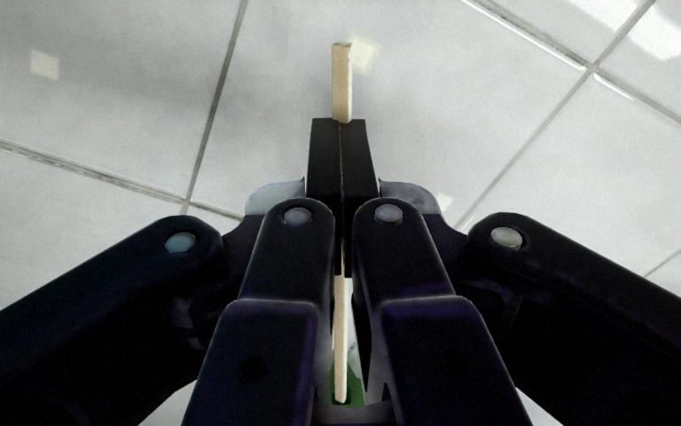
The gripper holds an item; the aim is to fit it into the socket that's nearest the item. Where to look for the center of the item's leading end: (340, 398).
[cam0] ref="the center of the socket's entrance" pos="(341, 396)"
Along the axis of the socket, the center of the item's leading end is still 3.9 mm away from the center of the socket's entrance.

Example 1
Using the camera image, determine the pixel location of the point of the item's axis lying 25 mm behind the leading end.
(340, 375)
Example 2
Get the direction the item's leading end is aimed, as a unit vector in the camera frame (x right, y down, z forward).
[0.00, 0.75, 0.66]
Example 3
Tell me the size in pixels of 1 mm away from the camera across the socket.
1.8
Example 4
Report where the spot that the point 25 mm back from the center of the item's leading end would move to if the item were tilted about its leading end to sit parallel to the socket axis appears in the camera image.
(340, 373)
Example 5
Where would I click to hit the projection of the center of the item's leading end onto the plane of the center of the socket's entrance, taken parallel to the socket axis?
(340, 401)
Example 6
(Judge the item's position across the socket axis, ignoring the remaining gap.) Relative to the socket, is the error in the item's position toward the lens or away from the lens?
Toward the lens
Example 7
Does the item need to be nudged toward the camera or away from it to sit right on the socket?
Away from it
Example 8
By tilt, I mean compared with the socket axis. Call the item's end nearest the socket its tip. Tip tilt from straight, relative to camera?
2° away from the camera.
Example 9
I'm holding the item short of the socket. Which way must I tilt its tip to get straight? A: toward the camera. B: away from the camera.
A
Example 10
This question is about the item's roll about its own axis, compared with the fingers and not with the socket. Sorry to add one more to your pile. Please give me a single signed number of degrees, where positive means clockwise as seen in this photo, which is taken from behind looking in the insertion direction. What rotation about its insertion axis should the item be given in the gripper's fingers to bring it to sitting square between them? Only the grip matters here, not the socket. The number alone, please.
-25
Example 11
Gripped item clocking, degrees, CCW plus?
-25°
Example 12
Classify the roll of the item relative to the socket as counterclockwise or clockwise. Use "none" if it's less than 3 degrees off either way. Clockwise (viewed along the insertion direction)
clockwise
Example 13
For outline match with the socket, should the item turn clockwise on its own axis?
no
